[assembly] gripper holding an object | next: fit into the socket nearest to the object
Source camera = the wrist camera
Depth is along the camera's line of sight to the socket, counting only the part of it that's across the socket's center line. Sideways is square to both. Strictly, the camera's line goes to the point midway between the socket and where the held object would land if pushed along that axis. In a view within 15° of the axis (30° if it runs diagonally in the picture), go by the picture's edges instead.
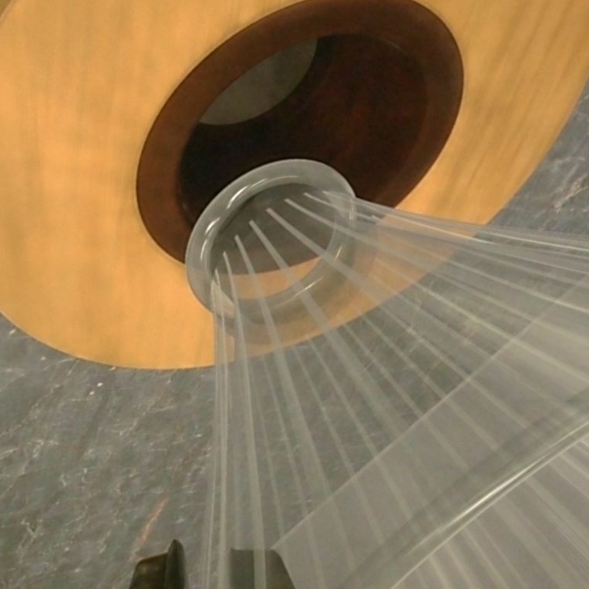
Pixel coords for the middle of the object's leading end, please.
(270, 239)

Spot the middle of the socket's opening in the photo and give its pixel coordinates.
(306, 151)

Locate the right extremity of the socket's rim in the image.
(423, 78)

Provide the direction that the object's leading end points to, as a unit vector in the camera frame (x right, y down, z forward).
[-0.39, -0.51, 0.77]

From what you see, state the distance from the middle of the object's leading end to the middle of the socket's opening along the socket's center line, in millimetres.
5 mm

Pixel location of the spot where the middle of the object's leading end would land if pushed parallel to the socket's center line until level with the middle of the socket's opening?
(258, 219)

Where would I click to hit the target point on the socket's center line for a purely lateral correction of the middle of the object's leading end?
(320, 171)

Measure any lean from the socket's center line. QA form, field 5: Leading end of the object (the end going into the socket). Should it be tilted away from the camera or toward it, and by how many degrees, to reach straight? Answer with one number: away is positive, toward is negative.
-8°

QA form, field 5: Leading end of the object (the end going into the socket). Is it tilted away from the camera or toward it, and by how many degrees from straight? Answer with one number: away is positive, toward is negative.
8°

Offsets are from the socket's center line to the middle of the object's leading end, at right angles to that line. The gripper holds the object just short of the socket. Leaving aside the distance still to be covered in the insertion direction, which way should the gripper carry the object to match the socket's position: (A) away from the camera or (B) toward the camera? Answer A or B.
B

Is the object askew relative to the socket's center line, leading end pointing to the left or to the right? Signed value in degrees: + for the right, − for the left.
-7

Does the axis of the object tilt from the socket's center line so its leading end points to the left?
Yes

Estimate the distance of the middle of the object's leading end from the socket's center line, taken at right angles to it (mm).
16 mm
